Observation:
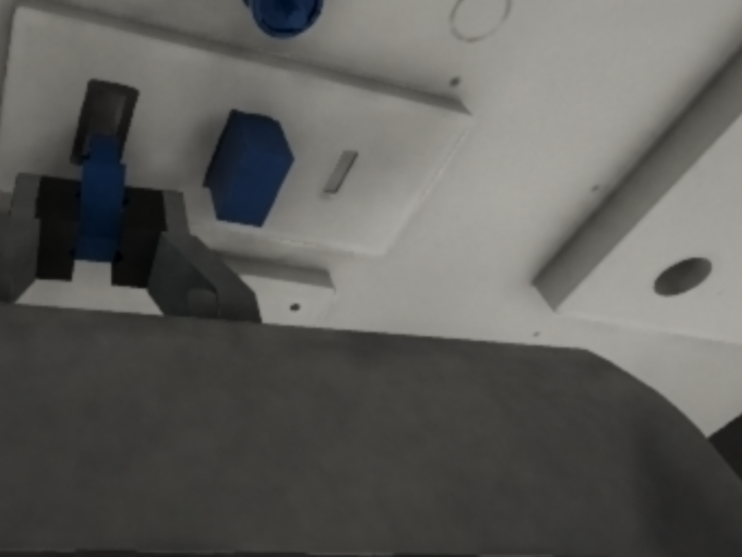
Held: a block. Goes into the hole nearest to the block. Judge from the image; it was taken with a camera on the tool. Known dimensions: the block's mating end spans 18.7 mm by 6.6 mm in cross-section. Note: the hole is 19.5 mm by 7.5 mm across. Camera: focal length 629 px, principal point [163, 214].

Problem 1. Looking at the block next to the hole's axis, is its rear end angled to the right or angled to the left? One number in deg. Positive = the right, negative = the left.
-2
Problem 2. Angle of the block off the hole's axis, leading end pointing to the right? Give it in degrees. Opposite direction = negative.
+2
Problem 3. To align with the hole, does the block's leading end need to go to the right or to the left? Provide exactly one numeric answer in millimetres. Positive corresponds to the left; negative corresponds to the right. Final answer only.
-0.6
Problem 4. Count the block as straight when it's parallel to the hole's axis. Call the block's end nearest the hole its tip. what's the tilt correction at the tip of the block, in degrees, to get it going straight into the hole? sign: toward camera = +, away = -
-15°
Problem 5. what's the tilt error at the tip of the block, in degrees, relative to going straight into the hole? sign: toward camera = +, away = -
+15°
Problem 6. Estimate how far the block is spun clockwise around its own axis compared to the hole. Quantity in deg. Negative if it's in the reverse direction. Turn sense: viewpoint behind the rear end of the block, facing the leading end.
-5
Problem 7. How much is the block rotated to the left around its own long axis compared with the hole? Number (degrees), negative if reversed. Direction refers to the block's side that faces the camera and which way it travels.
+5
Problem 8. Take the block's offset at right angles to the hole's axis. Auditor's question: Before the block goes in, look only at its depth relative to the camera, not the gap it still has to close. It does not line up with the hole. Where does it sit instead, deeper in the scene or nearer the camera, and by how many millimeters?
Deeper in the scene, 7.1 mm
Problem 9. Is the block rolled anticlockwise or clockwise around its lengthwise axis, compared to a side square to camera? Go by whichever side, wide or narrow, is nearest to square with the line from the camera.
Clockwise
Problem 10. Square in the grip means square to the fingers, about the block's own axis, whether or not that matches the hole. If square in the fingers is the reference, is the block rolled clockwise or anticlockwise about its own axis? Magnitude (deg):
0 degrees
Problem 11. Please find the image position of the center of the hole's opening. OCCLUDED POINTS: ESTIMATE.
[103, 127]
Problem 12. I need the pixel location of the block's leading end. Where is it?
[100, 159]
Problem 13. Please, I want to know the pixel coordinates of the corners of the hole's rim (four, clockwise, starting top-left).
[97, 89], [128, 95], [109, 162], [80, 156]
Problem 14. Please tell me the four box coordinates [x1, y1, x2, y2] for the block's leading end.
[83, 132, 119, 184]
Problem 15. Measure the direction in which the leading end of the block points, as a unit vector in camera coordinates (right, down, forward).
[-0.02, -0.81, 0.59]
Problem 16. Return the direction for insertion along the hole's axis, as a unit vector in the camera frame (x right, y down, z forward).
[-0.07, -0.63, 0.78]
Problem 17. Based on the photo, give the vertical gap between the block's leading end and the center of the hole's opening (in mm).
3.8
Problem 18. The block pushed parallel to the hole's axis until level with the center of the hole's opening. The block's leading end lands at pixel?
[100, 151]
